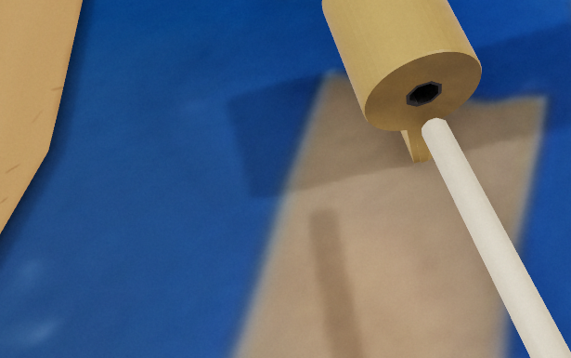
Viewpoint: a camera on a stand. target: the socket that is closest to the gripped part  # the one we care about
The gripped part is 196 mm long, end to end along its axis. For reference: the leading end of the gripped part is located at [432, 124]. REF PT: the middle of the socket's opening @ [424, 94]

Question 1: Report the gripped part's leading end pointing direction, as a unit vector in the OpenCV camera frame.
[-0.36, -0.74, 0.57]

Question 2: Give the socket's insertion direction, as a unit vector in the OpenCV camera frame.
[-0.36, -0.82, 0.45]

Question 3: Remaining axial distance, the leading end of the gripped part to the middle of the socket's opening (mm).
9.6 mm

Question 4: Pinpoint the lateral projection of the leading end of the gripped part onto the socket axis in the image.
[438, 125]

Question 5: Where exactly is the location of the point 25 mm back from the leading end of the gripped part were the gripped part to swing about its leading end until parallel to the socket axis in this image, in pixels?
[474, 217]

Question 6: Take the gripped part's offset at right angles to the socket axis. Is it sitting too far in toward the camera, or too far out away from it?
Too far in toward the camera

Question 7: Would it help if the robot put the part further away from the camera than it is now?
Yes

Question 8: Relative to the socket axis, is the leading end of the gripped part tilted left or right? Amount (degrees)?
2.3 deg left

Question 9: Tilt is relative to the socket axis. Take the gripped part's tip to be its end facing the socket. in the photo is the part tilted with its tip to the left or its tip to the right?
left

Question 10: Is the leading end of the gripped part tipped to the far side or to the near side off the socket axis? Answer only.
Far side

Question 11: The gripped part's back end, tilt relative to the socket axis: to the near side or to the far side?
Near side

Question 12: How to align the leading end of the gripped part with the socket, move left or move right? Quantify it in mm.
1.3 mm right

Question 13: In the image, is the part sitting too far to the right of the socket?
No
